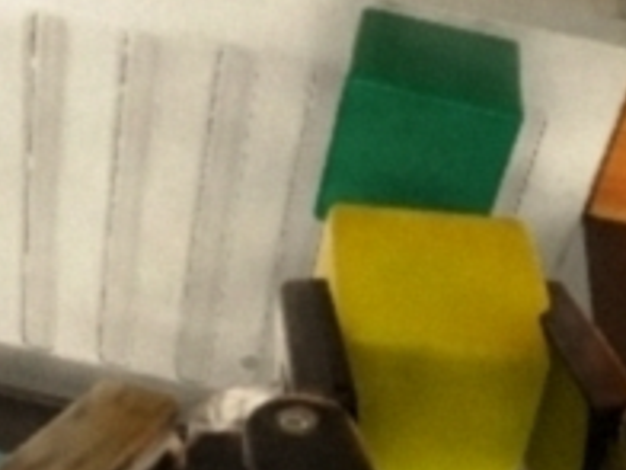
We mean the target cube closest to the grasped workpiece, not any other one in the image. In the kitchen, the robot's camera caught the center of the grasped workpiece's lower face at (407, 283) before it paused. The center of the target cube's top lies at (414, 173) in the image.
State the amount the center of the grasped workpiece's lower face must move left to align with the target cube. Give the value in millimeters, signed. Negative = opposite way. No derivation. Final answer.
0.7

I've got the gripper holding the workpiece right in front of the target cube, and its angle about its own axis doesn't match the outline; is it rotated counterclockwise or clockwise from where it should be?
It's rotated 2° counterclockwise from where it should be.

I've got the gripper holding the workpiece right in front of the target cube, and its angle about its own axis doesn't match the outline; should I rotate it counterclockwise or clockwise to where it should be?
Rotate it 2° clockwise.
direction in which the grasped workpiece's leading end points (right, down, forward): [0.00, -0.66, 0.75]

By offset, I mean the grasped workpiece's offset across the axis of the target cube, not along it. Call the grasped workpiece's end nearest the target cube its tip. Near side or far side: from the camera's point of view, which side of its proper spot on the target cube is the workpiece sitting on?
Far side
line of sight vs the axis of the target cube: 32 degrees

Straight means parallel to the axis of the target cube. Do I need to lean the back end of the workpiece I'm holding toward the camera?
Yes.

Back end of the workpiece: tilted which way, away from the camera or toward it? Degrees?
Away from the camera, 5°
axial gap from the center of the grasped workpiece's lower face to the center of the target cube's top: 25.5 mm

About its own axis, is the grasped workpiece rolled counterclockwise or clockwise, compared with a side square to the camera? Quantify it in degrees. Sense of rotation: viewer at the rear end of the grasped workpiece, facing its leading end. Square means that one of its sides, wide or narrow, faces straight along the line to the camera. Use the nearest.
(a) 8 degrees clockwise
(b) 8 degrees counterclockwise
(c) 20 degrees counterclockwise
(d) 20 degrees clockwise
d
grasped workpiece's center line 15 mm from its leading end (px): (419, 353)

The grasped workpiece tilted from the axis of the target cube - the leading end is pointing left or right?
left

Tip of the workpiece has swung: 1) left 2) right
1
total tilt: 11 degrees
